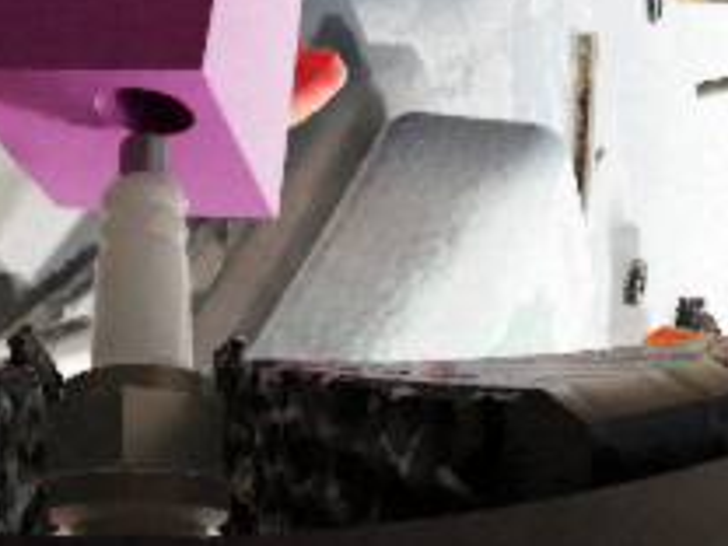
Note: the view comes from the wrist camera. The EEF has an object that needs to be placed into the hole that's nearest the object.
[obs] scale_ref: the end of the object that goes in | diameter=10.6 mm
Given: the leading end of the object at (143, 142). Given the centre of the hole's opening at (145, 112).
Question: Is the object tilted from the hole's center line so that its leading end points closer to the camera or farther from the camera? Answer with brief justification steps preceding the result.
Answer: If it were straight, the object would be seen about 65° from end-on
It's seen about 56° from end-on
Its back end leans 65 - 56 = 9° closer to the camera, so its leading end points farther from the camera
Answer: Farther

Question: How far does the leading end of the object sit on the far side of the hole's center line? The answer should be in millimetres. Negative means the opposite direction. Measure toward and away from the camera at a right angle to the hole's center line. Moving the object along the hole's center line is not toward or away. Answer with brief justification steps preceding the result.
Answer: Leading end at (143, 142), hole at (145, 112)
Gap along the axis ≈ 1.9 mm
Pushed straight in, it lands at (146, 129)
Its miss has a component of 15.8 px farther from the camera
Scale that way ≈ 3.58 px/mm
Offset = 15.8 / 3.58 = 4.4 mm
Answer: 4.4

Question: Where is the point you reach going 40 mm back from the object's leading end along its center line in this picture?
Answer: (138, 459)

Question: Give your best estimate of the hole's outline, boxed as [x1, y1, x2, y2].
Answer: [95, 87, 195, 135]

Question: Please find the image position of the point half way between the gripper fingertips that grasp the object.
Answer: (135, 415)
